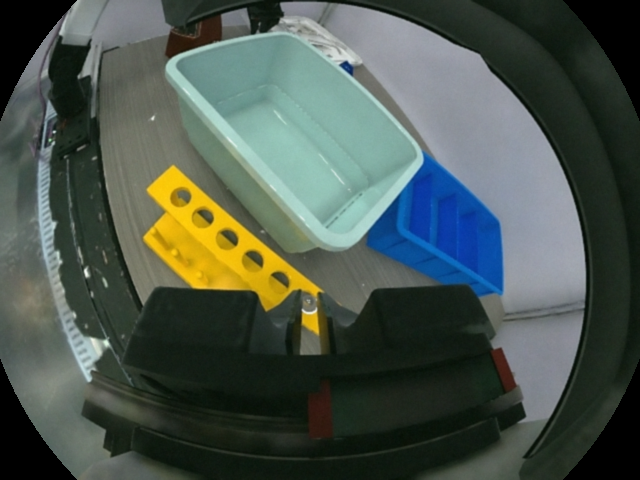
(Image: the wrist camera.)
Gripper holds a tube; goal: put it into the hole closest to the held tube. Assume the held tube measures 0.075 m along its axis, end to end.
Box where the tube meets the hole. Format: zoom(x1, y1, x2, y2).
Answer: zoom(260, 230, 360, 330)
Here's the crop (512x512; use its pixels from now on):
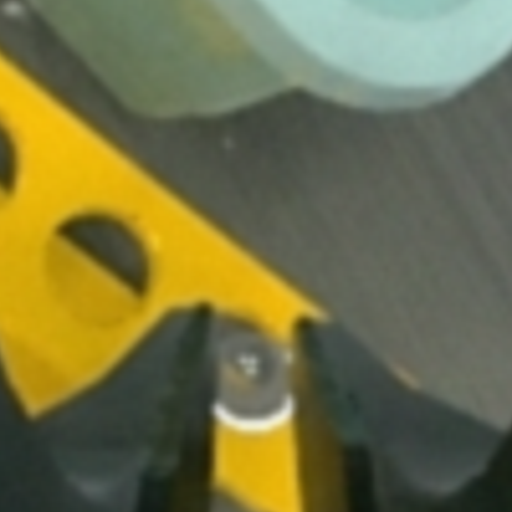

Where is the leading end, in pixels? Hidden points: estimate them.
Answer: (248, 364)

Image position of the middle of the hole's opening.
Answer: (237, 367)

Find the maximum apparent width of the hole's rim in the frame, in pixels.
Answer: 114 px

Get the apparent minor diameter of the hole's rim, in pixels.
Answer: 108 px

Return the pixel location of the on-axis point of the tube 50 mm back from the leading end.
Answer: (250, 373)

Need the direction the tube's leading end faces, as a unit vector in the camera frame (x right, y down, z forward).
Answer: [-0.05, 0.23, 0.97]

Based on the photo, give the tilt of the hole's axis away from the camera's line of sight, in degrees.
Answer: 20 deg

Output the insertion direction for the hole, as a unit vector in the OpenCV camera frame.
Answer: [-0.40, 0.27, 0.88]

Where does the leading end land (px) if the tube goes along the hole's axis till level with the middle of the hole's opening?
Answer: (238, 365)

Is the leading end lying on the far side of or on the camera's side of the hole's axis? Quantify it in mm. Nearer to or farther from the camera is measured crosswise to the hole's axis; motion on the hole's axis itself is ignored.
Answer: far side, 0.2 mm

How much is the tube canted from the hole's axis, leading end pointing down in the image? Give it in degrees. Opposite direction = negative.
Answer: -2

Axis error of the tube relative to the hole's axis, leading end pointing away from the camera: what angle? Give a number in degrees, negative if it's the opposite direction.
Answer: +21
